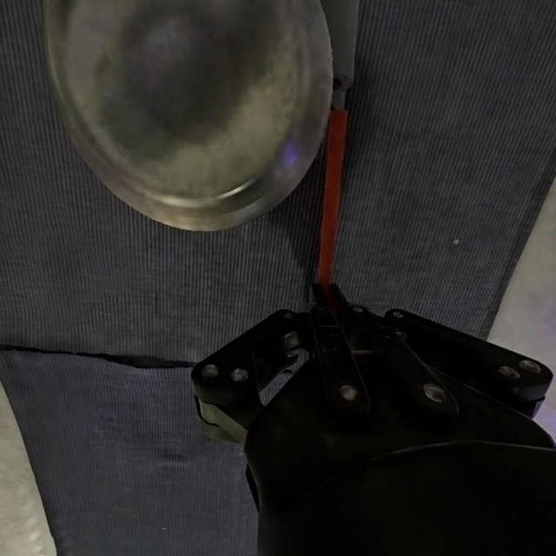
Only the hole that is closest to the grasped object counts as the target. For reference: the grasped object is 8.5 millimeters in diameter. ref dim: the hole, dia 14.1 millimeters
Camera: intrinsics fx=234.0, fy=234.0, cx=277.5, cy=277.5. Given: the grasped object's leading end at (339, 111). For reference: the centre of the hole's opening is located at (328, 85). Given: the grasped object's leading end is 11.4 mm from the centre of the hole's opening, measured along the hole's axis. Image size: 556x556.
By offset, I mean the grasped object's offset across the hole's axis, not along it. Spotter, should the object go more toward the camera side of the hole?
Yes
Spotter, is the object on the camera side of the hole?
No
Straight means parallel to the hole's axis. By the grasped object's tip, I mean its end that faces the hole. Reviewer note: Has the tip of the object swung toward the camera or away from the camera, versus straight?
The tip has swung 6° toward the camera.
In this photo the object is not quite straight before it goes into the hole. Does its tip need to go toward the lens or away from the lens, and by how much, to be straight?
Away from the lens, 6°
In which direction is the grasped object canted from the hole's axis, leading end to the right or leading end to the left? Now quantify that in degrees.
Right, 1°
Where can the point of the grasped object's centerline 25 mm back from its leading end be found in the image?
(334, 164)
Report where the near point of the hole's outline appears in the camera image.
(328, 78)
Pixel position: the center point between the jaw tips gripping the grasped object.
(322, 295)
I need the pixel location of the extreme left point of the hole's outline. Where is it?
(314, 86)
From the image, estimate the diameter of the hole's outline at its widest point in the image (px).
29 px
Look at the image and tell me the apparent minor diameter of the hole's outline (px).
13 px
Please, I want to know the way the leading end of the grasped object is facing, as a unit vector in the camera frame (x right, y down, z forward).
[0.00, -0.91, -0.41]
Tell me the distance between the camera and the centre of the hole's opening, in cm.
15.6 cm
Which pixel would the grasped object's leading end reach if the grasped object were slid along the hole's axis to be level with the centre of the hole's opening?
(340, 85)
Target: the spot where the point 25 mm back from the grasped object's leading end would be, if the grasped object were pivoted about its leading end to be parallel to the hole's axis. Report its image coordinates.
(335, 164)
